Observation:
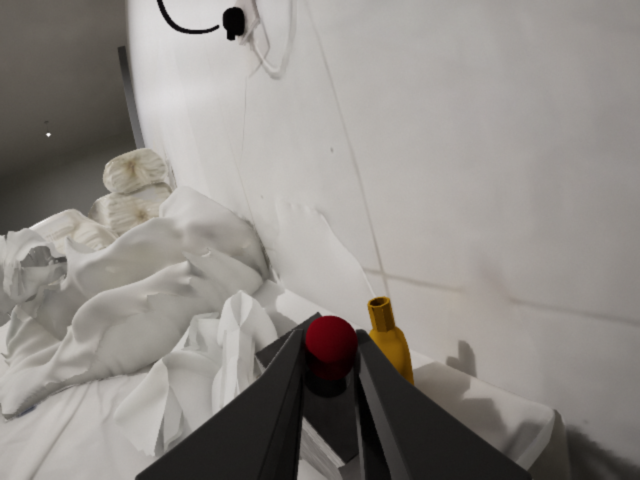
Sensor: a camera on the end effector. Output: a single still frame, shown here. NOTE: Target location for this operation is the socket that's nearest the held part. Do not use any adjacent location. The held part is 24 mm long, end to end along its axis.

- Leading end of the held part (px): (329, 356)
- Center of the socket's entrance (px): (325, 375)
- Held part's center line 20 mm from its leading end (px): (336, 341)
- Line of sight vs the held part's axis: 14°
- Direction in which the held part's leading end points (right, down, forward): [-0.08, 0.55, 0.83]
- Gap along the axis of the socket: 18 mm
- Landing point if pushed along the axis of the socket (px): (326, 372)
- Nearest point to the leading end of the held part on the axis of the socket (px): (328, 359)
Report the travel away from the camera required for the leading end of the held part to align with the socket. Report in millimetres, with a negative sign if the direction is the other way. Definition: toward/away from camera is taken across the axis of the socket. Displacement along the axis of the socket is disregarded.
-1
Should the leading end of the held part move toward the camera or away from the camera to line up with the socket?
Toward
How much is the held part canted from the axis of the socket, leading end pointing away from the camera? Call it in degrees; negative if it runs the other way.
8
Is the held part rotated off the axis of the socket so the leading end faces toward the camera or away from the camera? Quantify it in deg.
Away, 8°
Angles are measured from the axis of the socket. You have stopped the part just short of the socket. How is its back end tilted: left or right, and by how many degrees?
Right, 4°
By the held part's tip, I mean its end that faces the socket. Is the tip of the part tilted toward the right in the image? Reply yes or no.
no
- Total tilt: 9°
